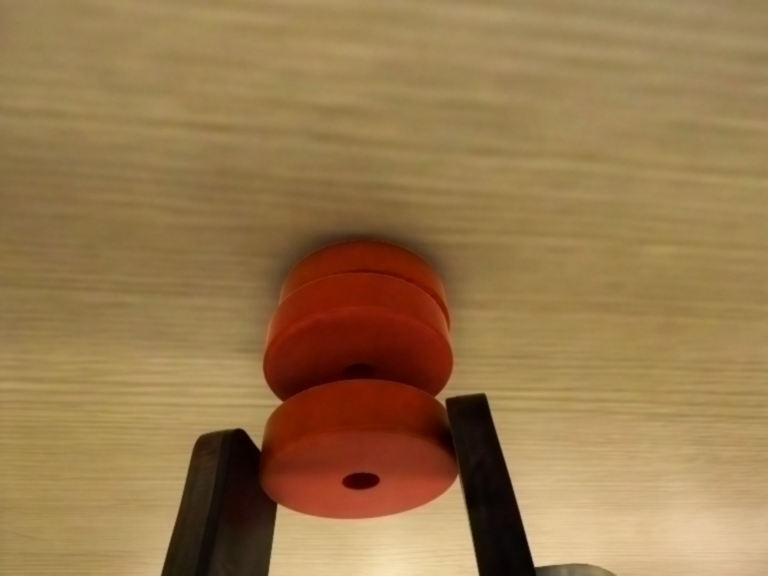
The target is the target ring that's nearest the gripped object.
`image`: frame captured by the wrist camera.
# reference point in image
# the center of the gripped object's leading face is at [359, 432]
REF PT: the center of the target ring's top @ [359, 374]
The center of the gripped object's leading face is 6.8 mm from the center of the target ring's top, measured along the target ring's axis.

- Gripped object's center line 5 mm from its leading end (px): [359, 456]
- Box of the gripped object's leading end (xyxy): [264, 377, 451, 474]
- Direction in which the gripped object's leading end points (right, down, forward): [-0.06, -0.69, 0.72]
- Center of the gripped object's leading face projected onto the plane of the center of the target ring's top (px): [358, 402]

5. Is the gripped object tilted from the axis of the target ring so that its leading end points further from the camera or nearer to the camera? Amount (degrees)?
0.4 degrees nearer

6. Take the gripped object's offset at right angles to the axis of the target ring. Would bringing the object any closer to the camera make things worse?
No
